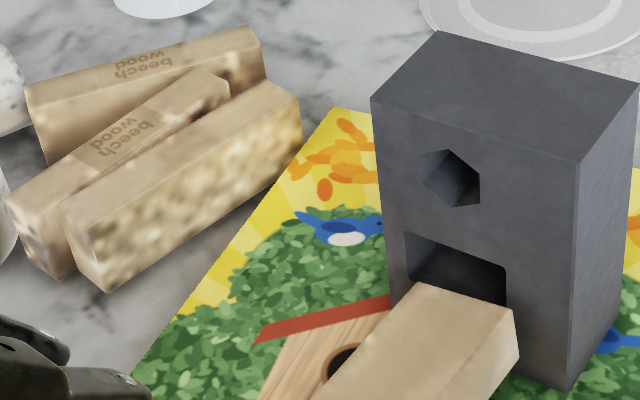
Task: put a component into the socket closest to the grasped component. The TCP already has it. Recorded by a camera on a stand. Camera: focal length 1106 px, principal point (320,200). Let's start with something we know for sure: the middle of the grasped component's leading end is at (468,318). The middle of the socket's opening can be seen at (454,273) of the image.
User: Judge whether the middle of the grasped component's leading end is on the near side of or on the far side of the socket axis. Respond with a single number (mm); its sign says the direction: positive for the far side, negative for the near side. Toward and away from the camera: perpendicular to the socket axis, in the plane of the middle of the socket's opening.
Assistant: 4.3
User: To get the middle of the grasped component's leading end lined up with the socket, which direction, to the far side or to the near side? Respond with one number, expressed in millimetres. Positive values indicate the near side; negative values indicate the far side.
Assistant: 4.3
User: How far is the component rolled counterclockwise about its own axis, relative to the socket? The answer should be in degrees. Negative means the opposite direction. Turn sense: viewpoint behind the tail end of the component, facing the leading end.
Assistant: 7.7
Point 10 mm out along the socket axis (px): (432,302)
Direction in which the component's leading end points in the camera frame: [0.58, -0.57, 0.58]
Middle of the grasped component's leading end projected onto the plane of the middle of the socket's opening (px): (477,305)
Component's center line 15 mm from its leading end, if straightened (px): (434,363)
